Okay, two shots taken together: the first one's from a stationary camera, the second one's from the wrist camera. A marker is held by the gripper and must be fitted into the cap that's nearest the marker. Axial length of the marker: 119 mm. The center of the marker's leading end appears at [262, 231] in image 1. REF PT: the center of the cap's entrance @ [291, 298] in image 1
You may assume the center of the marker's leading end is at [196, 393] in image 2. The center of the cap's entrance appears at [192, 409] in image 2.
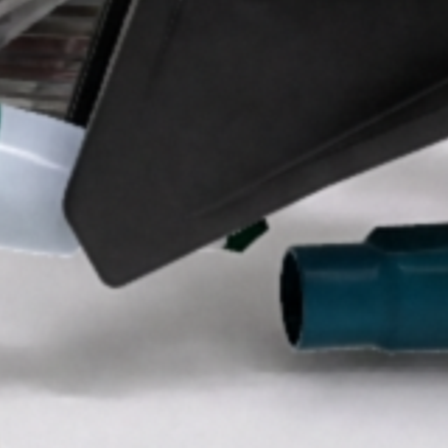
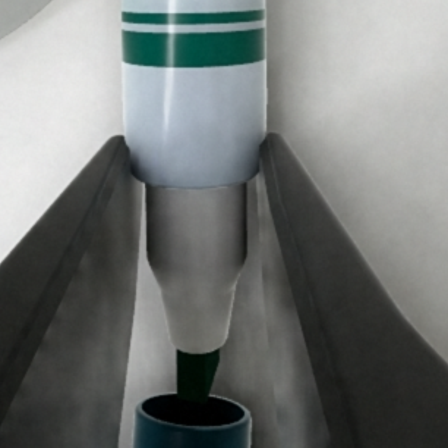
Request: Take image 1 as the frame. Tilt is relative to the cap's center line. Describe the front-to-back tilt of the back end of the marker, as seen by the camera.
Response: Leaning toward the camera
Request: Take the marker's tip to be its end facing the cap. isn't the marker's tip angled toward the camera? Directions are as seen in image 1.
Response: no
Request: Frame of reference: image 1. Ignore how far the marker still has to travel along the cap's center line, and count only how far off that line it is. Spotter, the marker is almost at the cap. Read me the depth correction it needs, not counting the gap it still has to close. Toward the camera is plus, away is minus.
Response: -2.1 mm
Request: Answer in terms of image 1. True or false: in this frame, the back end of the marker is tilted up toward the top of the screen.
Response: True
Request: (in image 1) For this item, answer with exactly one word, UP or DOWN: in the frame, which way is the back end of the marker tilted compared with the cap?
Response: UP
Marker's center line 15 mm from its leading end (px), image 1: [151, 205]
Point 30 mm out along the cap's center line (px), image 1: [60, 310]
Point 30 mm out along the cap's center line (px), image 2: [207, 142]
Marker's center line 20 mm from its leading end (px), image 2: [193, 201]
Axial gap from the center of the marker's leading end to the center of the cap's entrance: 3.8 mm
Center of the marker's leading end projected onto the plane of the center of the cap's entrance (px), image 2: [194, 436]
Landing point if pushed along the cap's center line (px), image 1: [291, 229]
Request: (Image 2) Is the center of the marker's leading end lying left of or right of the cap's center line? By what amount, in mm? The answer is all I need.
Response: 0.3 mm right
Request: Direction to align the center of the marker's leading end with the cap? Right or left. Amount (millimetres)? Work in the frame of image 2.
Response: 0.3 mm left
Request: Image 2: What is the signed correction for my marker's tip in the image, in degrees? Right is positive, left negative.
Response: -4°
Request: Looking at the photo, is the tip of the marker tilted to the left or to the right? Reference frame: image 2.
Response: To the right.
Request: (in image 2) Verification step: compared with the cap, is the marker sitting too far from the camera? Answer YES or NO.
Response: NO
